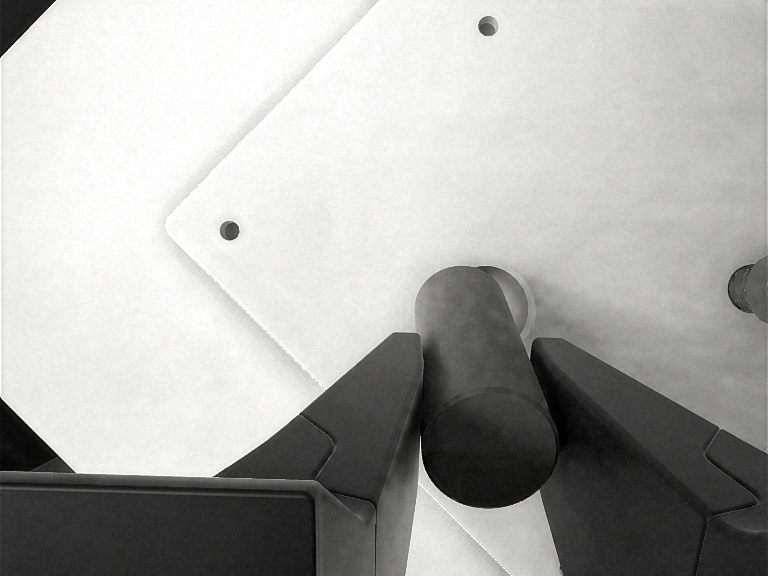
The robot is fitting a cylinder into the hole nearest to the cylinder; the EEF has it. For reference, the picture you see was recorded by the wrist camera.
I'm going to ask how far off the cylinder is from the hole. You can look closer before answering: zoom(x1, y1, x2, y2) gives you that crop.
zoom(300, 110, 660, 470)
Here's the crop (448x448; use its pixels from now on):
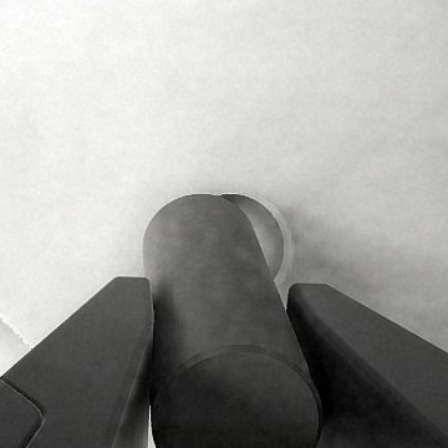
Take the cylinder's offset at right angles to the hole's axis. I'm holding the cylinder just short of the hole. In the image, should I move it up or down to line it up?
down
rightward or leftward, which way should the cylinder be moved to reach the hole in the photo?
rightward
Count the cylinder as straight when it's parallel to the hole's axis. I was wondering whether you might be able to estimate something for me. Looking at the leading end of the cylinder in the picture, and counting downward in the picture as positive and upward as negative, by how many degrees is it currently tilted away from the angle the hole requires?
-17°
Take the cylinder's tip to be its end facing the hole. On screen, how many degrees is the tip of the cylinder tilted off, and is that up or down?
17°, up
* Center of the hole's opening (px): (234, 250)
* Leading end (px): (199, 247)
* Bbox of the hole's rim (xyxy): [177, 193, 291, 307]
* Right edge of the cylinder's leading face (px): (256, 247)
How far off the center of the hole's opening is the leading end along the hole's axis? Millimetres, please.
Can't tell exactly when looking along the axis: probably 0 to 11 mm. A look from the side would help.
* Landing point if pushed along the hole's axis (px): (194, 244)
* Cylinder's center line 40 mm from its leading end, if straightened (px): (230, 264)
